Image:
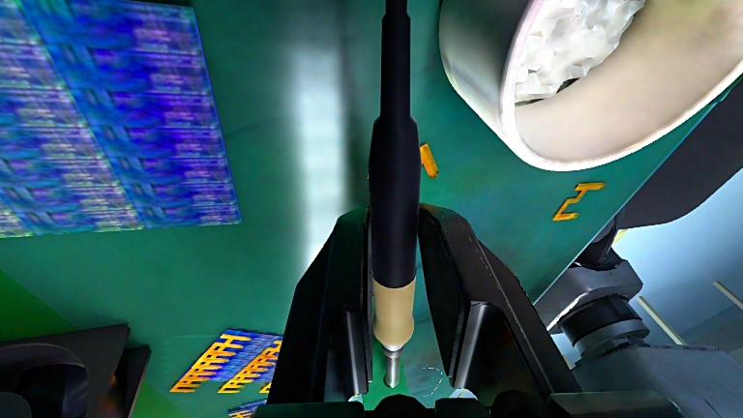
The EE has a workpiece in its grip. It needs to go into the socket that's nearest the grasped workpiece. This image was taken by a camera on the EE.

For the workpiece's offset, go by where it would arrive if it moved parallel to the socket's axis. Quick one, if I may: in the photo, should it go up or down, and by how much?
Up, 4.6 mm
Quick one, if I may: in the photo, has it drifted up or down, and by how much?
Down, 4.6 mm
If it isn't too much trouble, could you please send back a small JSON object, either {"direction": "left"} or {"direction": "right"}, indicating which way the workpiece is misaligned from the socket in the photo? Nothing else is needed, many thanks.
{"direction": "right"}
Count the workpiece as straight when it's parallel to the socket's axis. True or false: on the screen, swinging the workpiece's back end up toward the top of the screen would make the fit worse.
True
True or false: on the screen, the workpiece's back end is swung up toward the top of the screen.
True
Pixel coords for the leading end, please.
(392,386)
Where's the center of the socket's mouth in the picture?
(389,379)
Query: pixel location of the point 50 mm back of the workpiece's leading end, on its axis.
(392,352)
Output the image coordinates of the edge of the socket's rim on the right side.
(396,379)
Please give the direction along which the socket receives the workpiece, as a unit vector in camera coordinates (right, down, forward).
[0.05, 0.70, 0.71]
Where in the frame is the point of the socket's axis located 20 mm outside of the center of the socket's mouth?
(389,370)
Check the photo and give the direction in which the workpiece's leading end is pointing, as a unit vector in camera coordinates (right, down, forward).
[0.04, 0.76, 0.65]
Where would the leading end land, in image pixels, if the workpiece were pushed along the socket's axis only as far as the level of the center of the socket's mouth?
(392,387)
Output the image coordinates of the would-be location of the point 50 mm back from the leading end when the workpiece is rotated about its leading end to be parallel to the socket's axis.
(392,360)
